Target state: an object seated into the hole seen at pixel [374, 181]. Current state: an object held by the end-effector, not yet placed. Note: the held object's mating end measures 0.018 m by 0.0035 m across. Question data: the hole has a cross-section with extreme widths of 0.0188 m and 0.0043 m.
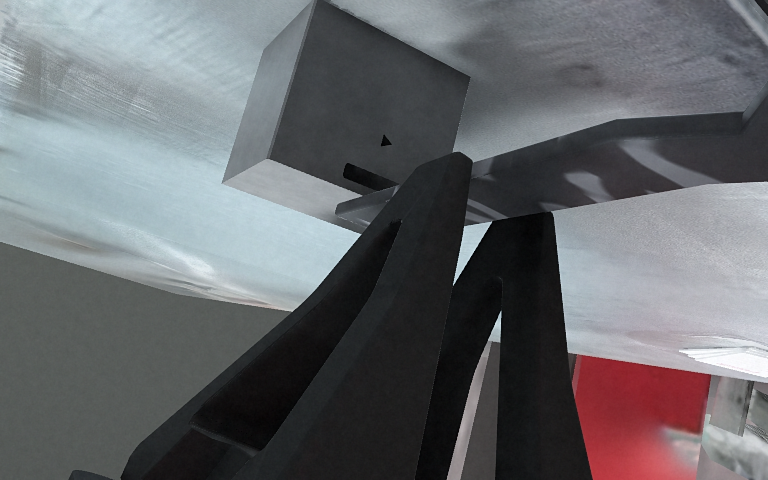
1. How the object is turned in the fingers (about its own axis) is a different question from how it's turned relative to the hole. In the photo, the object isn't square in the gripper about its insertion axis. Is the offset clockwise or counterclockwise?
Counterclockwise
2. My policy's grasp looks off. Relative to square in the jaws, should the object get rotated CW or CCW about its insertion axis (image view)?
CW
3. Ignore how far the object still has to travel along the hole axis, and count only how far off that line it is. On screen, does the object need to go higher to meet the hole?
Yes
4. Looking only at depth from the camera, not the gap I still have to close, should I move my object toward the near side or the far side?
Toward the far side.
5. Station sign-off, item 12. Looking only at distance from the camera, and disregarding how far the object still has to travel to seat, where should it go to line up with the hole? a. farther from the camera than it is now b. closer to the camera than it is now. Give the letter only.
a
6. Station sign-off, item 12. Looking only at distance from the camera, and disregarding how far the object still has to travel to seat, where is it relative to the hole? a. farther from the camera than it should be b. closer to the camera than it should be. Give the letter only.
b
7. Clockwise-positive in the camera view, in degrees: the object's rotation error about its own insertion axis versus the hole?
2°
